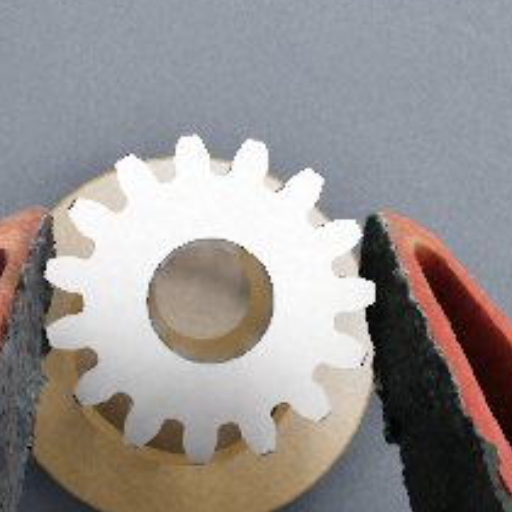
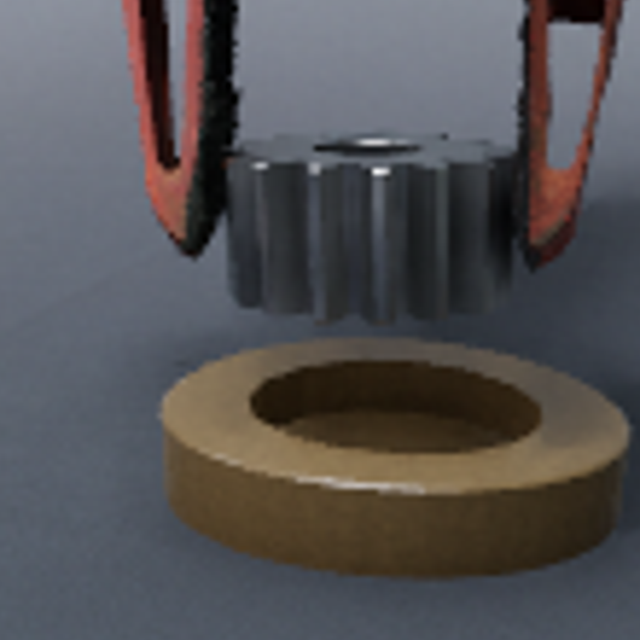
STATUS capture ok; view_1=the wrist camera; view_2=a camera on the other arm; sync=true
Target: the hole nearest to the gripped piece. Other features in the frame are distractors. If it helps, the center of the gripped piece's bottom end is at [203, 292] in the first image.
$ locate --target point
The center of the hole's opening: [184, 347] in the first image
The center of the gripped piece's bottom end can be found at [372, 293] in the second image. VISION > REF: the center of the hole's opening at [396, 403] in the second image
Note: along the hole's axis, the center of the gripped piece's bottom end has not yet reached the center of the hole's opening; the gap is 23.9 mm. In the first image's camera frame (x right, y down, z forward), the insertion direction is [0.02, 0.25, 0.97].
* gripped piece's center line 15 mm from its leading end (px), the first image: [207, 297]
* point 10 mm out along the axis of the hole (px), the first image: [183, 351]
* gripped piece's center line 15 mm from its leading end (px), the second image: [369, 207]
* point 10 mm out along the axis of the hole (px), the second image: [397, 351]
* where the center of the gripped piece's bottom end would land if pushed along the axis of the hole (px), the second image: [369, 423]
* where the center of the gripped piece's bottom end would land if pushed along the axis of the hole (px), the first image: [203, 293]
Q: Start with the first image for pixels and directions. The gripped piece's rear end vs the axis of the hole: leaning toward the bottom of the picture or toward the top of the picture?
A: down
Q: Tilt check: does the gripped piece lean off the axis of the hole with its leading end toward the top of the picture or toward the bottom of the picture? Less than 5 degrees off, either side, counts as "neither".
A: neither
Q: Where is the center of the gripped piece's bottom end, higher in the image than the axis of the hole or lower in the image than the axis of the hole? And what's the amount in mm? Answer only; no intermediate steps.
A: 10.6 mm higher
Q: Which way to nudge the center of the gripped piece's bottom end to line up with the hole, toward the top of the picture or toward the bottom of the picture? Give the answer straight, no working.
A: down
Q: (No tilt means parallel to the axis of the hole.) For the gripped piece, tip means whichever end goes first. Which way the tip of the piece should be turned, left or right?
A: It should be turned to the right.
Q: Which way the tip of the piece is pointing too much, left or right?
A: It points too much to the left.
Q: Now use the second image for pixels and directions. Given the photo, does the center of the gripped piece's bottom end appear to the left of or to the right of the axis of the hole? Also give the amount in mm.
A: 4.2 mm left
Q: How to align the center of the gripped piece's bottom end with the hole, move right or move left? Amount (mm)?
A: 4.2 mm right
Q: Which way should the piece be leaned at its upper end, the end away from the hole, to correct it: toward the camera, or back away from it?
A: Toward the camera
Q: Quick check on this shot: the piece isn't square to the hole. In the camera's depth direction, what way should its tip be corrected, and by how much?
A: Away from the camera, 3°
